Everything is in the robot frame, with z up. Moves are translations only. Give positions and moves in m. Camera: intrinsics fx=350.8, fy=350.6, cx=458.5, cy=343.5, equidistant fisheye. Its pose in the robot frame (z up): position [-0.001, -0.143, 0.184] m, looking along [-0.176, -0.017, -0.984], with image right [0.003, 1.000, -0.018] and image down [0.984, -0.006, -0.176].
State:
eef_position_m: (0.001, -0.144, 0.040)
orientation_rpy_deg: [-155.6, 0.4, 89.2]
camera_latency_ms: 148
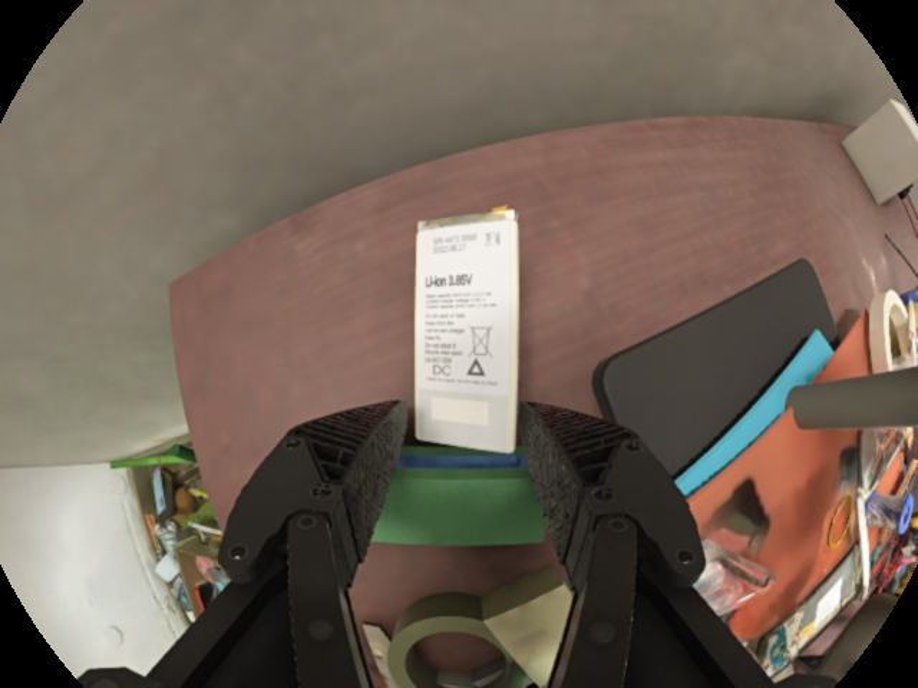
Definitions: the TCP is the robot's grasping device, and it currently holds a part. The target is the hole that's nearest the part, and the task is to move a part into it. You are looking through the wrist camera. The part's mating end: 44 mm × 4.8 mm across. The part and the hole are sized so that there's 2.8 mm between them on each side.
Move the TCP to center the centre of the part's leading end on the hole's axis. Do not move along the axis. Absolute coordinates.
(0.001, -0.145, 0.040)
